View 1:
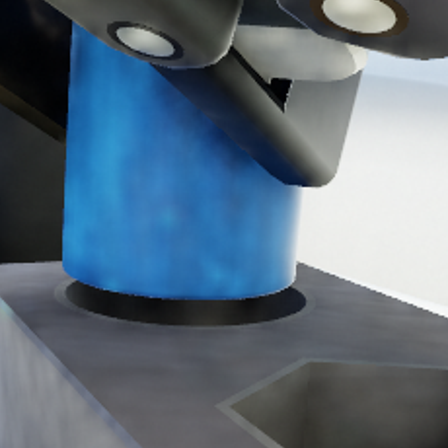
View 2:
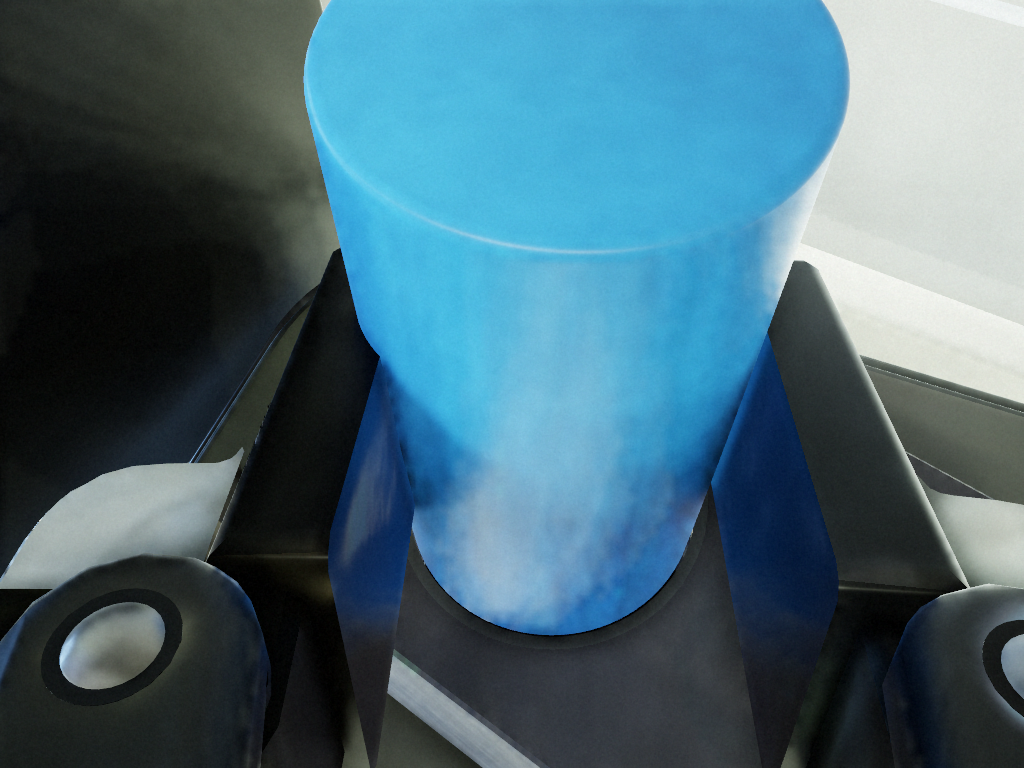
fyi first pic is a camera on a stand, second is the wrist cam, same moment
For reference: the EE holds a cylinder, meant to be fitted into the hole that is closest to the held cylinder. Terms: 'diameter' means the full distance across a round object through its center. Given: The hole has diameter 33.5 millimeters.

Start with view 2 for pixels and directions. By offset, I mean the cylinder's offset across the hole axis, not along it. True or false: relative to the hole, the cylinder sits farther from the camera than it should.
False
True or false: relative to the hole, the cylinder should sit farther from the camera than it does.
True
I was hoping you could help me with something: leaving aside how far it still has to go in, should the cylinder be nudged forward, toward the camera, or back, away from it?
back
